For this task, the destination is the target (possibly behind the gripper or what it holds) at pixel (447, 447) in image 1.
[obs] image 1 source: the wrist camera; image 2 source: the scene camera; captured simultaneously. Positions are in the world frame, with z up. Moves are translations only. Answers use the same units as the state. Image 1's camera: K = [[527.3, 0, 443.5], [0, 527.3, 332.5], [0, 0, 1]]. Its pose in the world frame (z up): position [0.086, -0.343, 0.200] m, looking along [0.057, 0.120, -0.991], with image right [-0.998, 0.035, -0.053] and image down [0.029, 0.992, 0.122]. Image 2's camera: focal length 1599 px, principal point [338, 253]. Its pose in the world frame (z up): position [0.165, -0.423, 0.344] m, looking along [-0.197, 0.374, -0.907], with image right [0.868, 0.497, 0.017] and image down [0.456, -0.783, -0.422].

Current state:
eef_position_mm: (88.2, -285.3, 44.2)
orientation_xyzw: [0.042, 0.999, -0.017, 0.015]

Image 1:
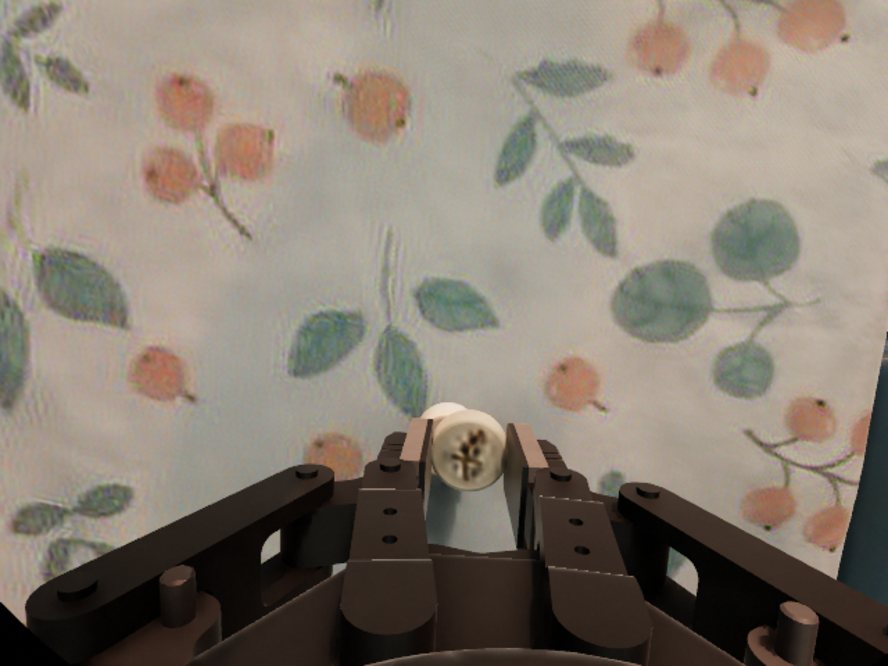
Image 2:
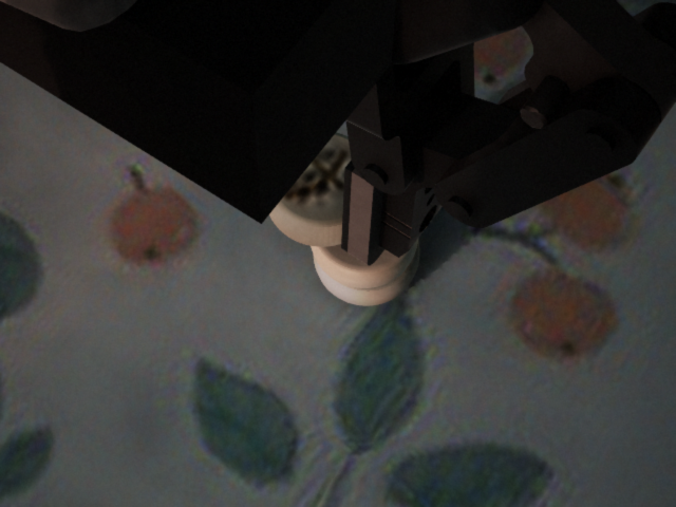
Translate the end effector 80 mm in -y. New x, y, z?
(88.2, -365.3, 44.2)

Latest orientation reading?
[0.042, 0.999, -0.017, 0.015]
